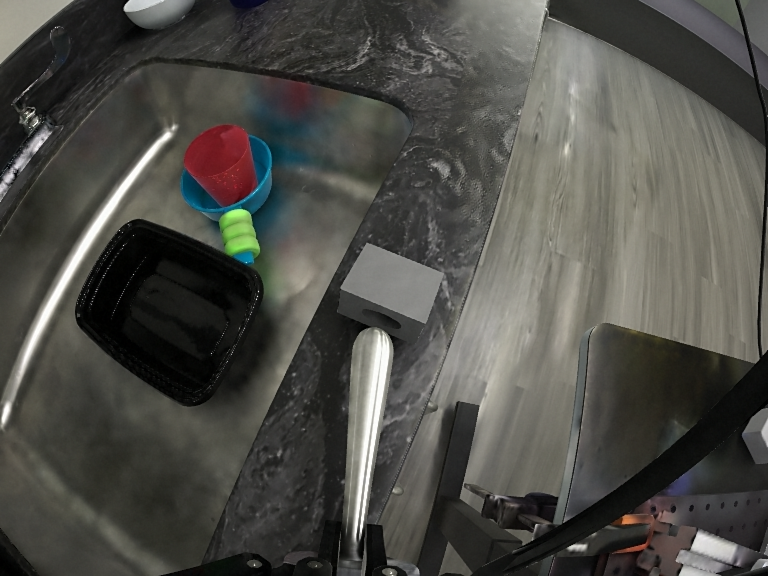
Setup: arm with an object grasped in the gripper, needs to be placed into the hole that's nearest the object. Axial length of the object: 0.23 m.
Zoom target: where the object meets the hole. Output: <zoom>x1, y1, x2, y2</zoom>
<zoom>270, 290, 480, 500</zoom>
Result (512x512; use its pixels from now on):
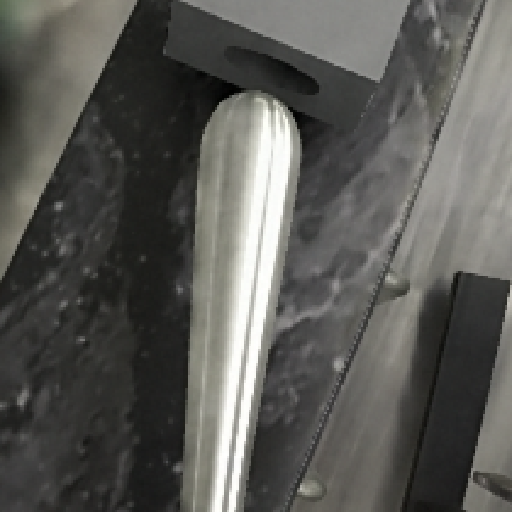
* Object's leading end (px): [257, 91]
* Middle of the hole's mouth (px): [271, 70]
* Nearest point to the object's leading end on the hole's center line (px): [259, 98]
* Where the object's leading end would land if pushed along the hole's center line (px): [270, 64]
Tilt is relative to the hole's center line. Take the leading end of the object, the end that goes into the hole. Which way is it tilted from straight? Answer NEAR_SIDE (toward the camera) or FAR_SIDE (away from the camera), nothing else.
NEAR_SIDE
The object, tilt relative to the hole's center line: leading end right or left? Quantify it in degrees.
Left, 17°
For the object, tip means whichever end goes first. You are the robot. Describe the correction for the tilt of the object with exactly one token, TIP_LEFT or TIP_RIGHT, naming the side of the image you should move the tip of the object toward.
TIP_RIGHT
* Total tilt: 18°
